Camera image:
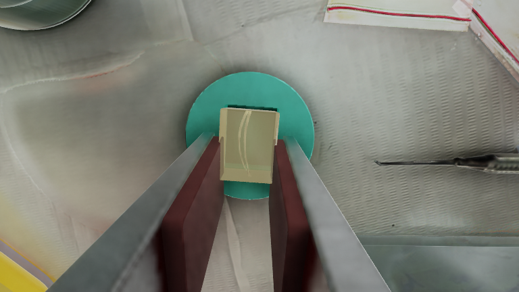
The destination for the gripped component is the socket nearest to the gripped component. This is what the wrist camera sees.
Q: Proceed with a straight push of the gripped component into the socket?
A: Yes. It's lined up and straight, so push it straight in.

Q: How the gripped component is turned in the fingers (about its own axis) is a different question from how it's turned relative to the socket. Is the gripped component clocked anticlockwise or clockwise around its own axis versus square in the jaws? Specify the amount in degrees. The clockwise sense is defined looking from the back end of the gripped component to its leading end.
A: Clockwise, 2 degrees
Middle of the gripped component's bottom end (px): (249, 139)
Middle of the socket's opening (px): (249, 139)
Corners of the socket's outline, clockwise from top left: (224, 104), (279, 108), (273, 172), (221, 168)
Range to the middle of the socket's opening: 8.3 cm
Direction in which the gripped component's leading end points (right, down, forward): [0.00, -0.17, 0.98]

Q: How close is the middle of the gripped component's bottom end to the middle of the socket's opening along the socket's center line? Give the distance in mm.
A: Hard to tell from nearly end-on: probably 0 to 6 mm. A side view would settle it.
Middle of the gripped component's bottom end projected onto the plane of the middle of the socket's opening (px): (249, 138)
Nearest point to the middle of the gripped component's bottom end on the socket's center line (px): (249, 140)
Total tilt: 1 degree
